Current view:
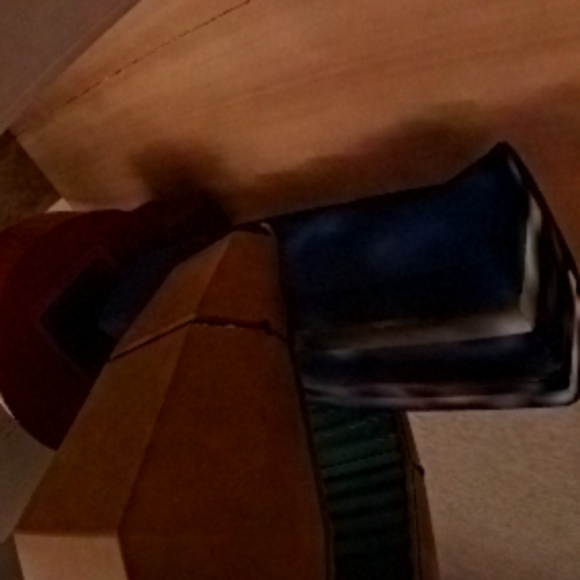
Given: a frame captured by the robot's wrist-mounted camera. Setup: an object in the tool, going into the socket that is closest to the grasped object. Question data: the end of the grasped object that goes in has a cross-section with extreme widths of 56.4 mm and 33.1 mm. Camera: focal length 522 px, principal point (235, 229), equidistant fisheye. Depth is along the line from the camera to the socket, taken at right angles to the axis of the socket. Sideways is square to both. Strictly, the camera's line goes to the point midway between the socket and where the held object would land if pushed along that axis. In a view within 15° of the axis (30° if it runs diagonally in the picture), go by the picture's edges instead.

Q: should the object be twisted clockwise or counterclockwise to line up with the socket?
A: clockwise
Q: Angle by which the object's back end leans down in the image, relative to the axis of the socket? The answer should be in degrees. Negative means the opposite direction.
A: -12
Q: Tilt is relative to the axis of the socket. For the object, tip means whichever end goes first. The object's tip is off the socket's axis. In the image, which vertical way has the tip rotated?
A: Down
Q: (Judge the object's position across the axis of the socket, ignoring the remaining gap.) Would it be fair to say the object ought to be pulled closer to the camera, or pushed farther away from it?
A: pulled
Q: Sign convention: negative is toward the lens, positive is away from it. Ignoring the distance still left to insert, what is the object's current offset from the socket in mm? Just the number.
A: 11.7
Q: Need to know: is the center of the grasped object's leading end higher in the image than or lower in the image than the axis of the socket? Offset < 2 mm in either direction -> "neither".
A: Higher
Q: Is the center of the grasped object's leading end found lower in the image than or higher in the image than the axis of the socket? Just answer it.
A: Higher
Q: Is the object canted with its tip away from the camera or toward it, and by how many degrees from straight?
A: Tip away from the camera, 6°
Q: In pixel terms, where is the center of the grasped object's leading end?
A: (169, 332)
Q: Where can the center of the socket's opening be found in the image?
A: (116, 339)
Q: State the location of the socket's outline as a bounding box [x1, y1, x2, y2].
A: [35, 253, 185, 417]
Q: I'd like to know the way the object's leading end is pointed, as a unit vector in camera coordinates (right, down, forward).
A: [-0.63, 0.21, 0.75]
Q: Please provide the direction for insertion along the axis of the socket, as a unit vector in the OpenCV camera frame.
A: [-0.65, -0.02, 0.76]
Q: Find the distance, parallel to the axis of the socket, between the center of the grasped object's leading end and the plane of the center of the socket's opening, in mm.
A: 14.7 mm
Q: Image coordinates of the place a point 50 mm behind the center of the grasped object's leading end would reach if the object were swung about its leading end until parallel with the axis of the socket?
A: (261, 360)
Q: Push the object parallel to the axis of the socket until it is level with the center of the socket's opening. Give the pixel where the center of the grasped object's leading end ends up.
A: (148, 326)
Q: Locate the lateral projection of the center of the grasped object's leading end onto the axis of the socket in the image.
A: (135, 347)
